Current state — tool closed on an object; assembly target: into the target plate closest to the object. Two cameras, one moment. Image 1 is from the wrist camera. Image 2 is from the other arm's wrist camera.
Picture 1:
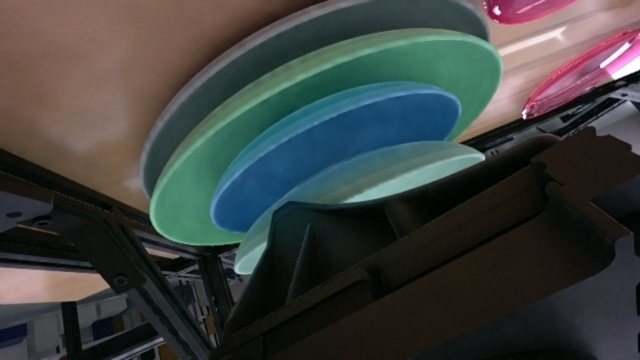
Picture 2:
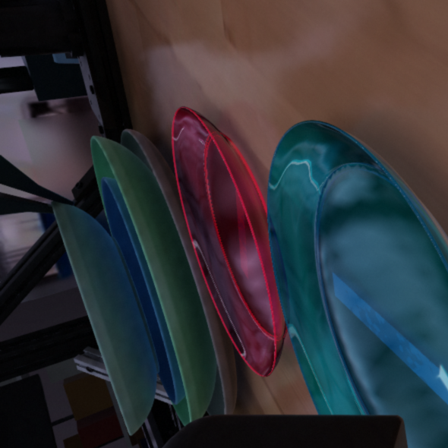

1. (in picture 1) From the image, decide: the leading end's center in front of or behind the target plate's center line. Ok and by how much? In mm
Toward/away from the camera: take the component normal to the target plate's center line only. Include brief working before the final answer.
Picture 1: leading end at (342, 185), target plate at (339, 179)
Picture 2: leading end at (137, 304), target plate at (138, 291)
Let g be the gap along the axis, d the offset away from picture 1's camera, and s the offset to the right in picture 1
s ≈ -0.4 mm
In picture 1 it looks 5.9 mm out along the axis: 0.96 g + 0.29 d = 5.9
In picture 2 it looks 10.2 mm across the axis (down is positive): 0.87 d + 0.49 s = 10.2
Solving: g = 2.5 mm, d = 11.9 mm
=> Behind, 11.9 mm
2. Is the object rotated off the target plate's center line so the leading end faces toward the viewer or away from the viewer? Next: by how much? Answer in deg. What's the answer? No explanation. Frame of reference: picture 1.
0°
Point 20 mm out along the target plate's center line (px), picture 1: (350, 201)
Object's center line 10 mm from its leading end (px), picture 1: (347, 196)
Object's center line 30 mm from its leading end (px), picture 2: (96, 317)
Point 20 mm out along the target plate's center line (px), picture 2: (110, 300)
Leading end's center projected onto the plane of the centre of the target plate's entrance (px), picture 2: (141, 303)
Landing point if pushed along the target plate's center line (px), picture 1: (341, 183)
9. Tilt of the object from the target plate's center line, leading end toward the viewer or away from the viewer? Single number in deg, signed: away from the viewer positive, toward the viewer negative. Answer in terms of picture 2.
-1
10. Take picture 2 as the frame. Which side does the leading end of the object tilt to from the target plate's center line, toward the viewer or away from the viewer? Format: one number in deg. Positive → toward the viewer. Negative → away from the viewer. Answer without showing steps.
1
